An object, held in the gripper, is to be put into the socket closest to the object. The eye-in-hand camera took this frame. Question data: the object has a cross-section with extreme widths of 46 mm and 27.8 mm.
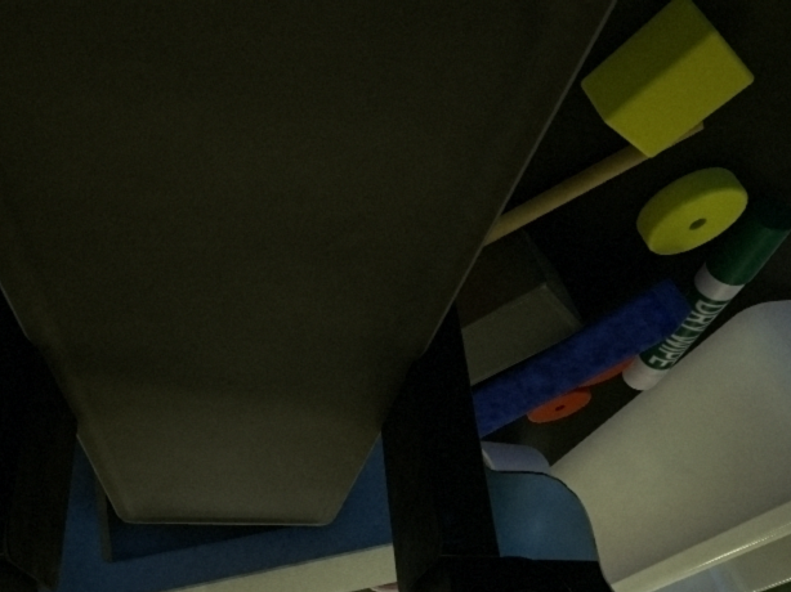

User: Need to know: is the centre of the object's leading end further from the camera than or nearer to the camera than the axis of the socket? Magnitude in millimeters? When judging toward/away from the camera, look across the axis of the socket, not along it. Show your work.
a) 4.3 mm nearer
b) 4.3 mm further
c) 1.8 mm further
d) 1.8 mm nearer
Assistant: Leading end at x=229, y=464, socket at x=206, y=477
Gap along the axis ≈ 2.9 mm
Pushed straight in, it lands at x=229, y=469
Its miss has a component of 7.5 px further from the camera
Scale that way ≈ 4.12 px/mm
Offset = 7.5 / 4.12 = 1.8 mm
=> c

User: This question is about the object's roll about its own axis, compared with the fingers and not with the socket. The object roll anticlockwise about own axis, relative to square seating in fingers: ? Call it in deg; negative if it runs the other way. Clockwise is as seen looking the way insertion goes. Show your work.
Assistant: Across its leading end, its midline runs from x=126, y=462 to x=330, y=466
Square in the fingers, that would run from x=126, y=464 to x=330, y=464
So it's rolled about 1° clockwise
=> -1

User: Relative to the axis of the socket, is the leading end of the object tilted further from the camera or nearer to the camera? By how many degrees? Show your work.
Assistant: If it were straight, the object would be seen about 23° from end-on
It's seen about 19° from end-on
Its back end leans 23 - 19 = 4° nearer to the camera, so its leading end points further from the camera
=> Further, 4°

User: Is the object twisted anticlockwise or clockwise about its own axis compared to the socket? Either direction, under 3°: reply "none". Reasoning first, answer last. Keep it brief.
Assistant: Across its leading end, its midline runs from x=126, y=462 to x=330, y=466
Matched to the socket, that would run from x=126, y=483 to x=327, y=446
So it's rolled about 12° clockwise
=> Clockwise

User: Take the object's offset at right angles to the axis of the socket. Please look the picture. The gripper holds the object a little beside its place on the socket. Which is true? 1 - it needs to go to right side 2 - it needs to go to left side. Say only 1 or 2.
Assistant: 2

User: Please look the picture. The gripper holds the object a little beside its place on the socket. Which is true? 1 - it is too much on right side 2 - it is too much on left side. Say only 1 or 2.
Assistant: 1

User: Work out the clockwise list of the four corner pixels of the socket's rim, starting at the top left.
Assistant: x=90, y=436, x=295, y=402, x=325, y=520, x=102, y=564

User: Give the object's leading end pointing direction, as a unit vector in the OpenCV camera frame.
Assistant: [-0.10, 0.45, 0.89]

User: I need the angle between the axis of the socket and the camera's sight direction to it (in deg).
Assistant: 22°

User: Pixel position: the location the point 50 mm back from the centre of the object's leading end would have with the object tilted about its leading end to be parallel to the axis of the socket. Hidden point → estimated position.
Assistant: x=232, y=342
